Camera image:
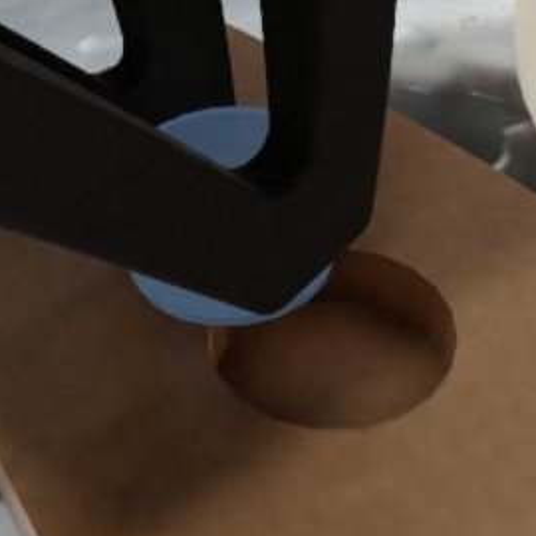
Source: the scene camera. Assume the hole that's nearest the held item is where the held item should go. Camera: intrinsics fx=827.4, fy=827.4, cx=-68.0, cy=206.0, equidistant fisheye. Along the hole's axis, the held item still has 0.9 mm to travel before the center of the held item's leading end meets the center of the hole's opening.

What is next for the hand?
Move the held item 10 mm right and 11 mm closer to the camera. Then guide it straight in.
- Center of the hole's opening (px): (333, 329)
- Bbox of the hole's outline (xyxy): [209, 248, 455, 429]
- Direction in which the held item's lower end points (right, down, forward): [0.28, 0.82, 0.51]
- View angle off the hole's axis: 46°
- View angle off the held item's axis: 52°
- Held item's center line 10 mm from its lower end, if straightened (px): (226, 179)
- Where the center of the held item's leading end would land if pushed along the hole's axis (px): (233, 262)
